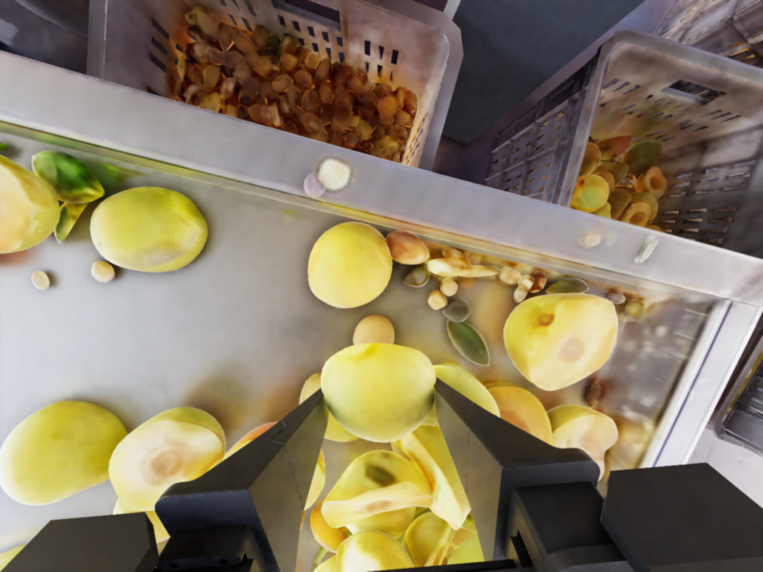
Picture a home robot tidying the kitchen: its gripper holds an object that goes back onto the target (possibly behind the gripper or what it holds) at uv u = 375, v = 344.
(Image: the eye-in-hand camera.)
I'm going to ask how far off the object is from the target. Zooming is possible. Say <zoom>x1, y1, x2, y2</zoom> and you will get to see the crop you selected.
<zoom>290, 300, 450, 460</zoom>
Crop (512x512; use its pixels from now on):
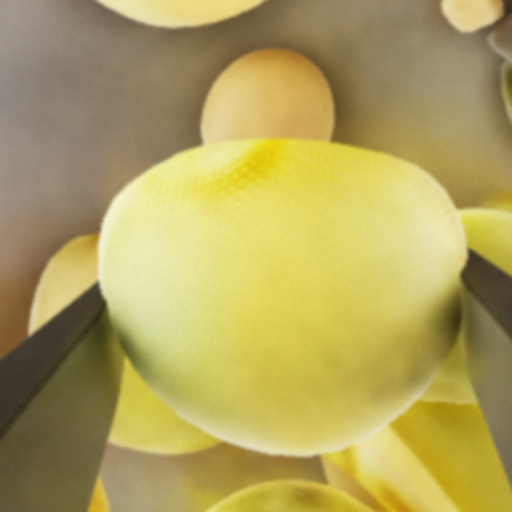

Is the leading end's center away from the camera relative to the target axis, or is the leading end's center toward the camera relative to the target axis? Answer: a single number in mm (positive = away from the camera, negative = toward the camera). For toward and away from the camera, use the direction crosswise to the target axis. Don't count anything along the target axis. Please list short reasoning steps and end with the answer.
Leading end at [281, 254], target at [272, 144]
Gap along the axis ≈ 32.8 mm
Pushed straight on, it lands at [267, 174]
Its miss has a component of 28.6 px away from the camera
Scale that way ≈ 4.3 px/mm
Offset = 28.6 / 4.3 = 6.7 mm
So: 6.7

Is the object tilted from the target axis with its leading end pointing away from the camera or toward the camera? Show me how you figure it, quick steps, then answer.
If it were straight, the object would be seen about 31° from end-on
It's seen about 50° from end-on
Its rear end leans 50 - 31 = 19° away from the camera, so its leading end points toward the camera
So: Toward

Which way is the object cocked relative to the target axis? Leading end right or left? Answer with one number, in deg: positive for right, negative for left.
6

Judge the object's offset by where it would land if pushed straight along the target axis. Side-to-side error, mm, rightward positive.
-2.4 mm
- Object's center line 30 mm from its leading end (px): [288, 419]
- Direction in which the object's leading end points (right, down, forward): [-0.05, -0.50, 0.86]
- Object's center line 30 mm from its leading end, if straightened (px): [300, 366]
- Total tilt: 20 deg
